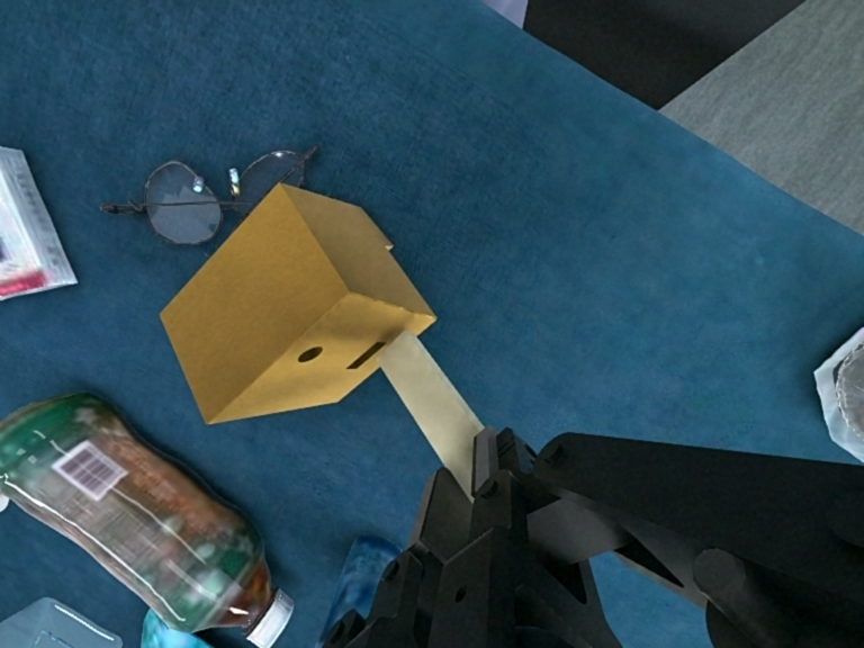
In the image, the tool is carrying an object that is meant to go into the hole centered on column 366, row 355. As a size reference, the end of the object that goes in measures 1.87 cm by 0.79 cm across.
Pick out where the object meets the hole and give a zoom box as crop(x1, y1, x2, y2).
crop(310, 290, 530, 510)
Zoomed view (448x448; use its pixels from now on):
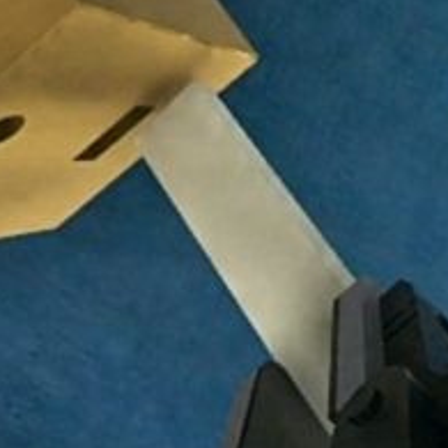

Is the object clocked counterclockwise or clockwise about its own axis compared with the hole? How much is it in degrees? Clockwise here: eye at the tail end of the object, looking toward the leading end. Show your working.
Across its leading end, its midline runs from [143, 142] to [202, 84]
Matched to the hole, that would run from [143, 142] to [202, 84]
So it's rolled about 0°
=> 0 degrees

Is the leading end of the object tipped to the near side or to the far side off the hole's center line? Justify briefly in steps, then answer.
If it were straight, the object would be seen about 72° from end-on
It's seen about 62° from end-on
Its tail end leans 72 - 62 = 10° to the near side, so its leading end points to the far side
=> Far side

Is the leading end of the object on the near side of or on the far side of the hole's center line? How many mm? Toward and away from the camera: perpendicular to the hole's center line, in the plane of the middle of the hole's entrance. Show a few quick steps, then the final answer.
Leading end at [172, 114], hole at [114, 134]
Gap along the axis ≈ 5.4 mm
Pushed straight in, it lands at [159, 94]
Its miss has a component of 9.6 px to the near side
Scale that way ≈ 1.49 px/mm
Offset = 9.6 / 1.49 = 6.4 mm
=> Near side, 6.4 mm
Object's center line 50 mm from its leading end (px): [308, 309]
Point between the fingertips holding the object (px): [343, 388]
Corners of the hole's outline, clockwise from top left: [70, 161], [136, 105], [157, 107], [94, 160]
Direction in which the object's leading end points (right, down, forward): [-0.55, -0.70, 0.45]
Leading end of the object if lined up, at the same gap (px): [126, 153]
